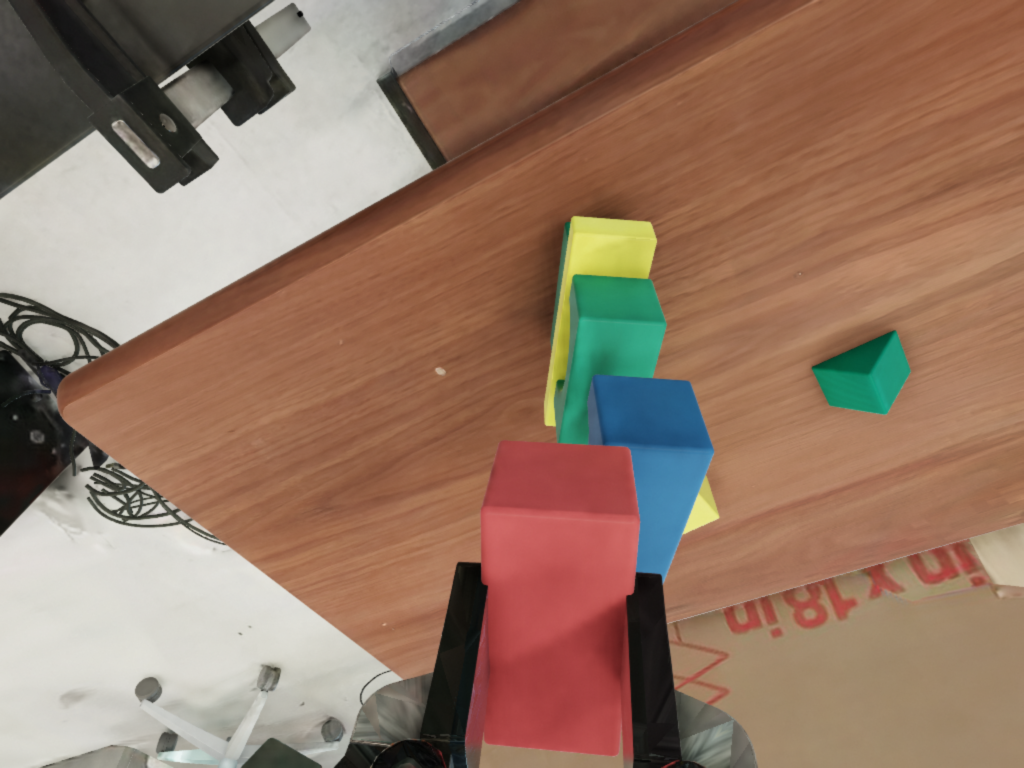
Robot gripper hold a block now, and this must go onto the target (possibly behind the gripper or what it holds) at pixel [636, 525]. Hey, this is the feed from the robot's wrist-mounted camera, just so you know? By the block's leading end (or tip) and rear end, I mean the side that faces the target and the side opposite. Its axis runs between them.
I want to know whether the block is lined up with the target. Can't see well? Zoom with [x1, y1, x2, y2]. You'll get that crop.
[170, 138, 800, 768]
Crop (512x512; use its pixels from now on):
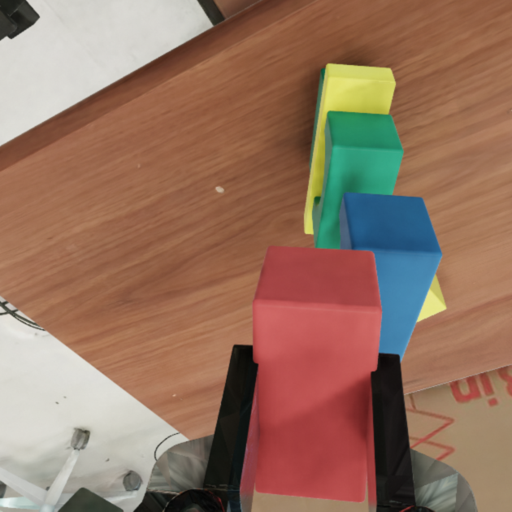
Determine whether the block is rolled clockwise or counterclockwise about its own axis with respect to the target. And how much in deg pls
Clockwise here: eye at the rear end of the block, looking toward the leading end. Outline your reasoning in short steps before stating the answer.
Across its leading end, its midline runs from [267, 334] to [367, 341]
Matched to the target, that would run from [267, 330] to [366, 345]
So it's rolled about 6° counterclockwise
Answer: 6 degrees counterclockwise
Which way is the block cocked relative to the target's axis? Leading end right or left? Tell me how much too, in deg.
3 degrees right
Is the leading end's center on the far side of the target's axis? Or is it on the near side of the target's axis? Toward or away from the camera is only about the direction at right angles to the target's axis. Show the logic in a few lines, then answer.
Leading end at [316, 338], target at [378, 315]
Gap along the axis ≈ 20.9 mm
Pushed straight on, it lands at [312, 284]
Its miss has a component of 37.5 px to the near side
Scale that way ≈ 1.97 px/mm
Offset = 37.5 / 1.97 = 19.0 mm
Answer: Near side
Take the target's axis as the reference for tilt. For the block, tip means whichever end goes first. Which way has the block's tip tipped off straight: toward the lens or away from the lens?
Away from the lens, by 18°.
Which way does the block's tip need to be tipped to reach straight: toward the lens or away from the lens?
Toward the lens, by 18°.
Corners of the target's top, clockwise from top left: [352, 249], [445, 254], [400, 368], [324, 364]
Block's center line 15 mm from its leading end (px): [314, 371]
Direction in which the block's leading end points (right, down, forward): [0.11, -0.37, 0.92]
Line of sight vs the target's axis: 52 degrees
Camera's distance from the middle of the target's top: 19.2 cm
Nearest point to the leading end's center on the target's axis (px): [389, 368]
